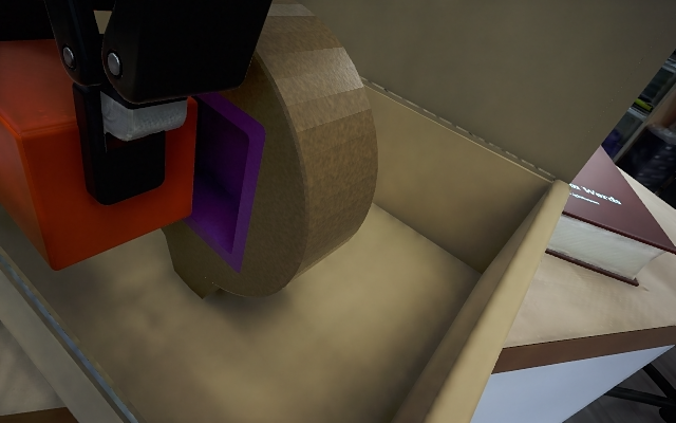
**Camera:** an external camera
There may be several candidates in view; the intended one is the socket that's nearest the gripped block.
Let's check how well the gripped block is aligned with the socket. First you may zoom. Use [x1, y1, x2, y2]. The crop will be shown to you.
[0, 0, 390, 390]
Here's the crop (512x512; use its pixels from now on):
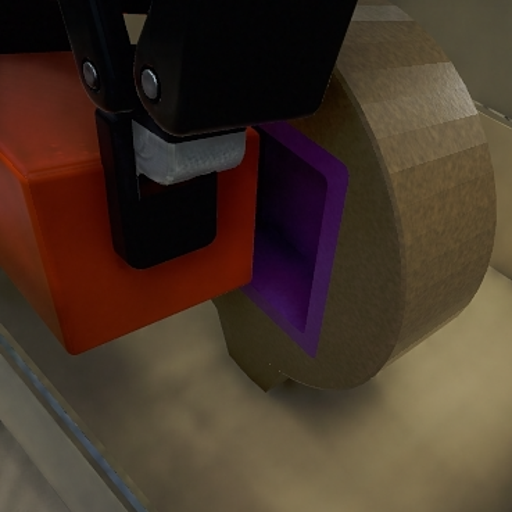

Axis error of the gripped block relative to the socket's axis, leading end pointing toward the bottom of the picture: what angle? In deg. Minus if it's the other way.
0

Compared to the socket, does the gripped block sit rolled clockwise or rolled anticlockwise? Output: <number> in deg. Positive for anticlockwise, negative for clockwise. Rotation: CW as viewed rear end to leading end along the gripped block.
-1

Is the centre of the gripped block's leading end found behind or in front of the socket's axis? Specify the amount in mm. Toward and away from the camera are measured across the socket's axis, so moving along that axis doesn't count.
behind, 15 mm

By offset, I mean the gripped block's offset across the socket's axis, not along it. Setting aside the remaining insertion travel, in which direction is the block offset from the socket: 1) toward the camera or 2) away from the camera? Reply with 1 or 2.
2

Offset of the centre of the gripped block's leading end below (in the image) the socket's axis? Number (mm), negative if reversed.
-16

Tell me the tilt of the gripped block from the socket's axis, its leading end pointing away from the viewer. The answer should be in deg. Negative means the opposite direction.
0

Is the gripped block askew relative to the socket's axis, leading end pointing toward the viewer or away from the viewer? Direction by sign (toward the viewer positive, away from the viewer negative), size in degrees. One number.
0

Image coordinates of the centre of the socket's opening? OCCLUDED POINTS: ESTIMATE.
(253, 214)

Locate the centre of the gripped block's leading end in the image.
(204, 170)

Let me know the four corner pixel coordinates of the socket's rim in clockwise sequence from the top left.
(195, 79), (328, 178), (304, 336), (200, 239)

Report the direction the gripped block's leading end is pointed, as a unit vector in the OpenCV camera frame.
[0.61, -0.37, 0.70]

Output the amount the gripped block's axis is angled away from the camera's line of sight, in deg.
64°

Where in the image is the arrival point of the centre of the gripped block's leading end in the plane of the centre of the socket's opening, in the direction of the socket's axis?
(208, 169)
